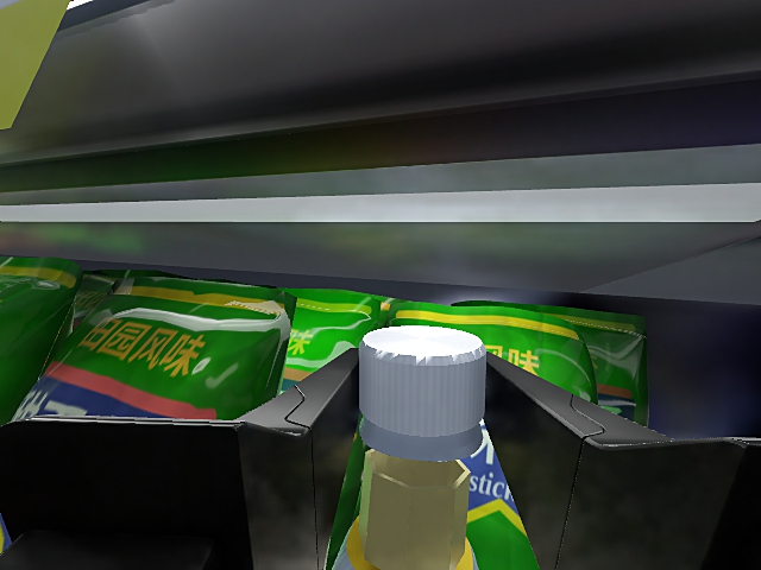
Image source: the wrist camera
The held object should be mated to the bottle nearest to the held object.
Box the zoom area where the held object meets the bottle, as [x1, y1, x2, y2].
[290, 270, 520, 500]
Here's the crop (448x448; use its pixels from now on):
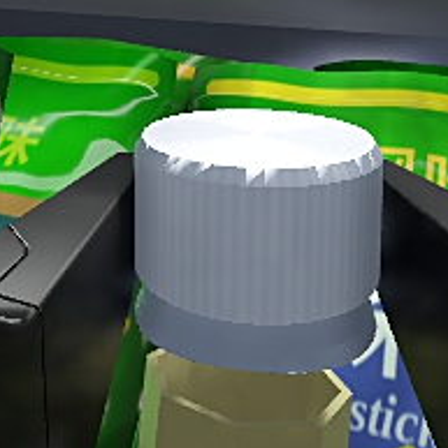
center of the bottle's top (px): (246, 373)
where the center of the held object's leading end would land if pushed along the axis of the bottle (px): (247, 372)
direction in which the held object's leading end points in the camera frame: [0.00, 1.00, 0.09]
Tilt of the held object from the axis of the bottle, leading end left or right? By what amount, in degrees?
4° right
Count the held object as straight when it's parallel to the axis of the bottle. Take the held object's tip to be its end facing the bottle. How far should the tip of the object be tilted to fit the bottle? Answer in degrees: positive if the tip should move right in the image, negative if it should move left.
-4°
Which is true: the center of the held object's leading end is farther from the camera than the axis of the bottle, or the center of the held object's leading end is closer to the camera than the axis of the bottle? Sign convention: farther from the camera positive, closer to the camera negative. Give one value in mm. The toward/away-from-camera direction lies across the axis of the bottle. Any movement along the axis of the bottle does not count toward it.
0.4
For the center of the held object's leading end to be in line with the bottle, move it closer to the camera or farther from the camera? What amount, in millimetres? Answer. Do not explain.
0.4 mm closer
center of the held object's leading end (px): (253, 300)
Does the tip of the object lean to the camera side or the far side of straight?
It leans to the far side, by 9°.
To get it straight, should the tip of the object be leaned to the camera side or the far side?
Lean it 9° to the camera side.
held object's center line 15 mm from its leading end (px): (255, 206)
